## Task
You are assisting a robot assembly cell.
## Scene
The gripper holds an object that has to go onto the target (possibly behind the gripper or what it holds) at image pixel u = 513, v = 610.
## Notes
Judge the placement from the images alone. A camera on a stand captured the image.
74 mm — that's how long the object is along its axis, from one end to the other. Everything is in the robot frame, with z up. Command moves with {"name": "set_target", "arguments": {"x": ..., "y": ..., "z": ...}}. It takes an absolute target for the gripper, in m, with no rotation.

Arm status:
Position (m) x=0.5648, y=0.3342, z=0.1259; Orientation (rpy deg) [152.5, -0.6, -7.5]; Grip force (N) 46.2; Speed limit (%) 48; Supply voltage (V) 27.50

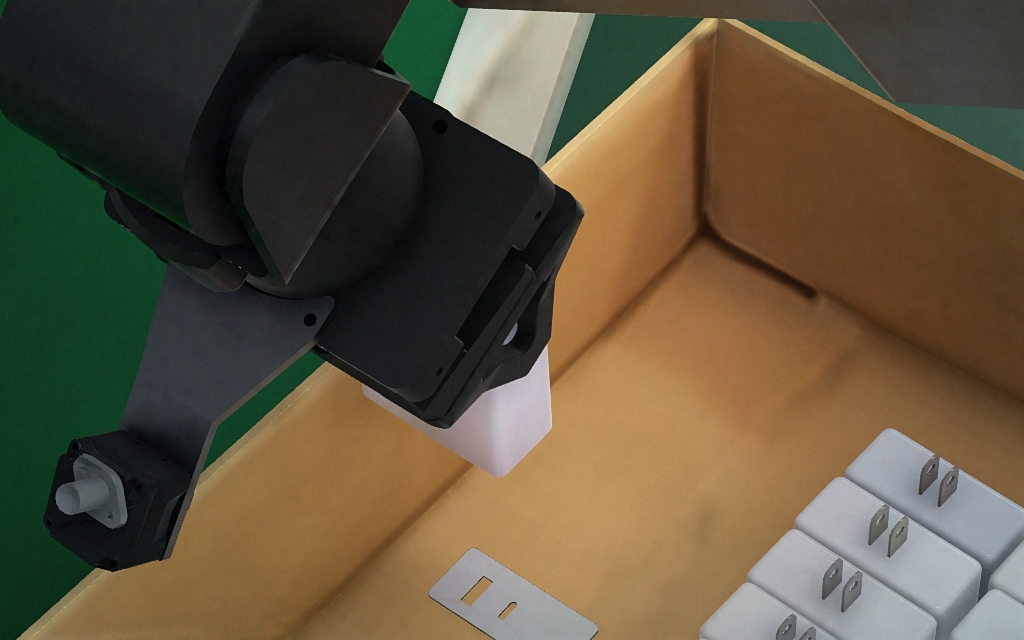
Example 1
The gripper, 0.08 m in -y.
{"name": "set_target", "arguments": {"x": 0.5648, "y": 0.2542, "z": 0.1259}}
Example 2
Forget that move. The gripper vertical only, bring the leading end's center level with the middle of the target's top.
{"name": "set_target", "arguments": {"x": 0.5648, "y": 0.3342, "z": 0.0486}}
